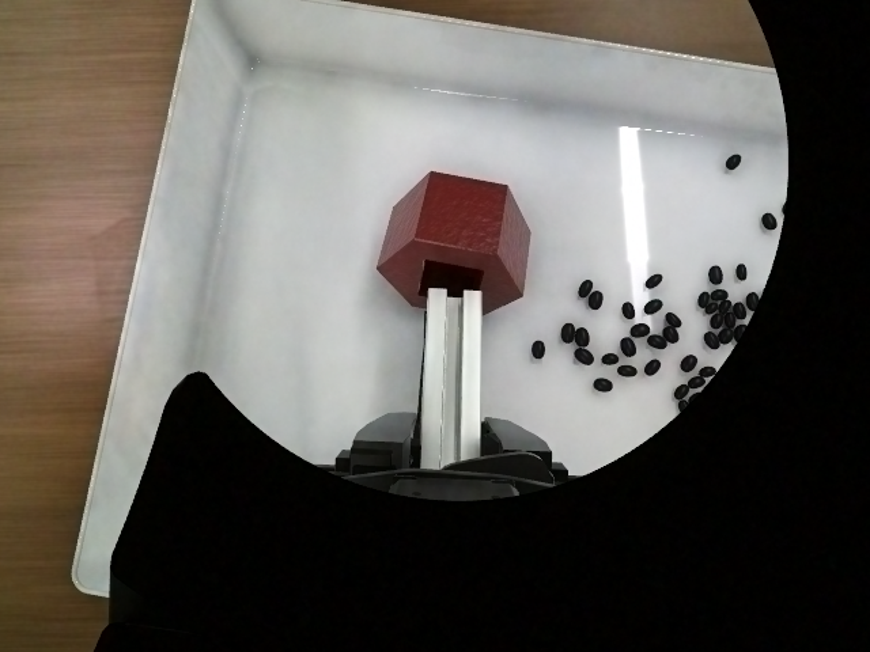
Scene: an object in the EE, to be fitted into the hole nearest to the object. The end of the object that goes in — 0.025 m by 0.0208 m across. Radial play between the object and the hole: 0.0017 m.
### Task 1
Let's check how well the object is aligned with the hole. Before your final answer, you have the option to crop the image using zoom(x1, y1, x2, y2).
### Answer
zoom(320, 210, 610, 500)
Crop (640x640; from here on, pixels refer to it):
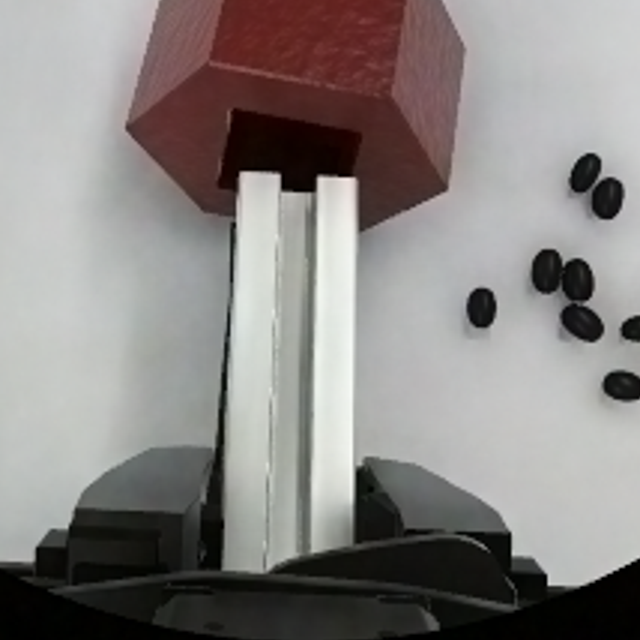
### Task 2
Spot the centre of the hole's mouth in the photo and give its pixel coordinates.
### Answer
[285, 162]
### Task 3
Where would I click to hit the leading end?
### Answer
[290, 205]
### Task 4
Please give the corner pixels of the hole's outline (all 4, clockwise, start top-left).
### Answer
[221, 106], [363, 132], [341, 211], [216, 187]
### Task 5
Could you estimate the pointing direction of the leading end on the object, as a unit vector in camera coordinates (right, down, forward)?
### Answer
[0.04, -0.90, 0.42]
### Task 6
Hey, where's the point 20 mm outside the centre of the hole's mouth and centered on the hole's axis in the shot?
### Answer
[265, 261]
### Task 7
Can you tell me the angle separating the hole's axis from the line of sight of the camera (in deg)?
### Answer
60°
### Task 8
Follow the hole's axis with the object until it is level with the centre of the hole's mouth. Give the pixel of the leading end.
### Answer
[298, 165]
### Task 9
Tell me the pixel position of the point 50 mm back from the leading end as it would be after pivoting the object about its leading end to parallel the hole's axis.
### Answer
[238, 482]
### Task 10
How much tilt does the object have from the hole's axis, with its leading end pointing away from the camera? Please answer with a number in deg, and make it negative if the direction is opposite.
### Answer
0
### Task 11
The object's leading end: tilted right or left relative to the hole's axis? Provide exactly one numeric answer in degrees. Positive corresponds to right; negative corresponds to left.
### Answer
-8
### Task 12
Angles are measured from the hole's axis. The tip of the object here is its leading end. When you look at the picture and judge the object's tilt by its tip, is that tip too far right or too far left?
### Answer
The tip is too far left.
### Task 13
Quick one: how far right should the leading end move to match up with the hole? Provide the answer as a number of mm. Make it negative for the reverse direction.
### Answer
-2.4
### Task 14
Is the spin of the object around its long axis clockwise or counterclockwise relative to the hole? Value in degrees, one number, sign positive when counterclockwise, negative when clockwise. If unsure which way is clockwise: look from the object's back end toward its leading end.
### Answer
1
